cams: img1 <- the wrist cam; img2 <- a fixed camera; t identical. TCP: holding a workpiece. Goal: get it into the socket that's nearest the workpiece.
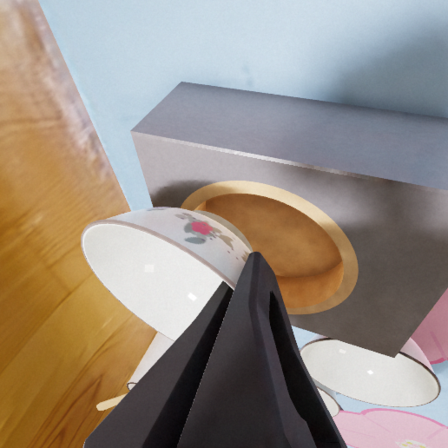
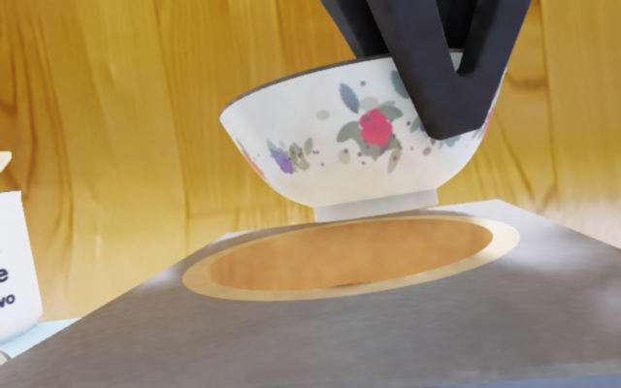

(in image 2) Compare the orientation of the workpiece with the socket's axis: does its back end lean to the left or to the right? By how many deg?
1.1° left
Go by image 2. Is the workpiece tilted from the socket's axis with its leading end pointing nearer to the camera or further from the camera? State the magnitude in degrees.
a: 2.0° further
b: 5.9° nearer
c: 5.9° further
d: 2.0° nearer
b
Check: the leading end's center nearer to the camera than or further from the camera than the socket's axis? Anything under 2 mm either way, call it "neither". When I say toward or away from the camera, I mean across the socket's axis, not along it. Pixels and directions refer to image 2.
Further
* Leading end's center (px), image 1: [215, 243]
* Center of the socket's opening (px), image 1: [260, 259]
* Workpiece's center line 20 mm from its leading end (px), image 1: [193, 274]
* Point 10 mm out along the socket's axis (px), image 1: [253, 274]
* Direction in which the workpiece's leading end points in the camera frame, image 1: [0.46, -0.73, 0.51]
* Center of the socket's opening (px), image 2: [345, 246]
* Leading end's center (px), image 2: [376, 212]
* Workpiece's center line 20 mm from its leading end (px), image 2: [366, 152]
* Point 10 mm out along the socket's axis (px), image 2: [340, 211]
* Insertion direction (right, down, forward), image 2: [0.15, 0.99, 0.08]
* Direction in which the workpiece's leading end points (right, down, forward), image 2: [0.15, 0.99, -0.02]
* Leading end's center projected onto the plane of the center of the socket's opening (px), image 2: [378, 229]
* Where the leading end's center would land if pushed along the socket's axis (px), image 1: [220, 235]
